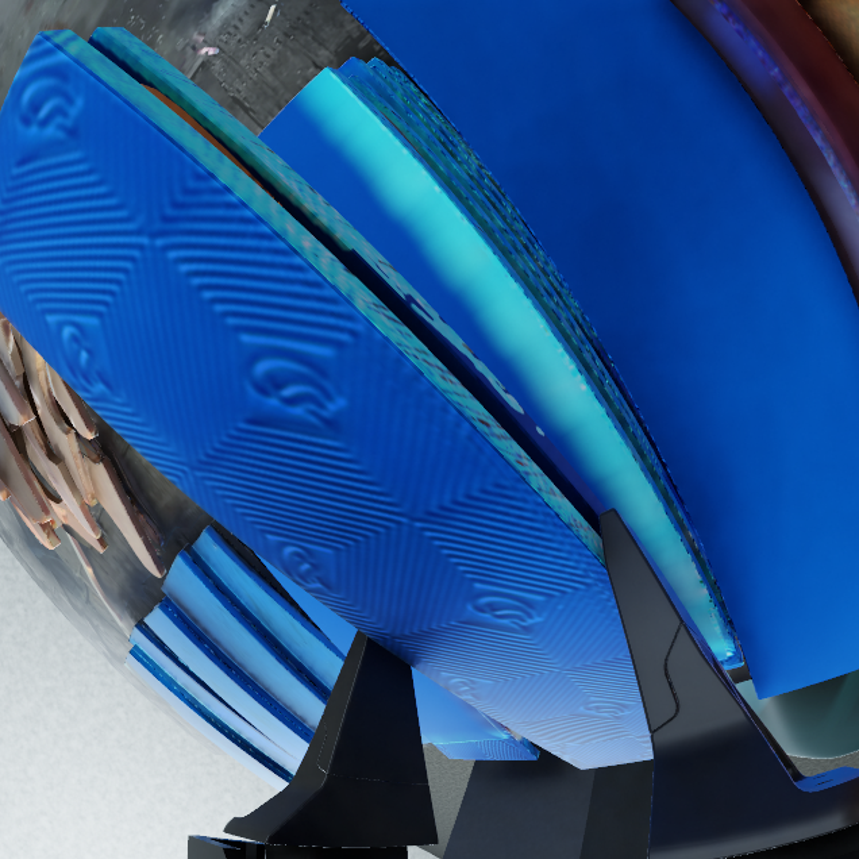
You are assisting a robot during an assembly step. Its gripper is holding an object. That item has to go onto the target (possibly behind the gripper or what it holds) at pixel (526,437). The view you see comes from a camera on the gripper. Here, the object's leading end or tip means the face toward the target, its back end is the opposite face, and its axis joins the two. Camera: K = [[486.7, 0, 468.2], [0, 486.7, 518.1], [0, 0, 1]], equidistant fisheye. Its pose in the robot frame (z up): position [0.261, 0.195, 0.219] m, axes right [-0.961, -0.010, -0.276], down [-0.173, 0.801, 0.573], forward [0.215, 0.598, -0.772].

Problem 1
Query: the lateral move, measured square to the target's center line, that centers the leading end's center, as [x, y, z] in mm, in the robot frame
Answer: [-2.0, -1.4, 0.0]

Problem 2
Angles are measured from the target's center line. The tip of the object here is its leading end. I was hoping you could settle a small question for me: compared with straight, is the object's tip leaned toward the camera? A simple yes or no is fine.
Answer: Yes

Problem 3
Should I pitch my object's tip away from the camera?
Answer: Yes.

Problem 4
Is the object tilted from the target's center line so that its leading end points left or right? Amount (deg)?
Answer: 11.7 degrees left

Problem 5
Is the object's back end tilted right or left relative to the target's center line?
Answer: right

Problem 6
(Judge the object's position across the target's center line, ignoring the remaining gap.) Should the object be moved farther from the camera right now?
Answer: No

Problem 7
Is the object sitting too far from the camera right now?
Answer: Yes

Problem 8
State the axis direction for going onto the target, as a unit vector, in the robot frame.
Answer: [0.00, 0.00, -1.00]

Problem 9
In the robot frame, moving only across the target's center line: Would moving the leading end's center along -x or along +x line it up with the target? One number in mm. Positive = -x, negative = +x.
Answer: +2.0

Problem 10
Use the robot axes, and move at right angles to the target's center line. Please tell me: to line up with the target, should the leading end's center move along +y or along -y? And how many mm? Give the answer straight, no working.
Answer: 1.4 mm -y

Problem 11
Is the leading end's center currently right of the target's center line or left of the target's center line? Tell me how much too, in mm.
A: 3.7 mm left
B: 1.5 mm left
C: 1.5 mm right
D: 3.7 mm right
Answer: B
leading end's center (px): (484, 523)
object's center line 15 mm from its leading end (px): (479, 569)
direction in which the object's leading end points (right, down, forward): [0.11, -0.72, 0.68]
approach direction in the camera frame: [0.28, -0.57, 0.77]
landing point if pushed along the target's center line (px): (520, 440)
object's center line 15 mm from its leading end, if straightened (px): (468, 561)
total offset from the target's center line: 2.4 mm
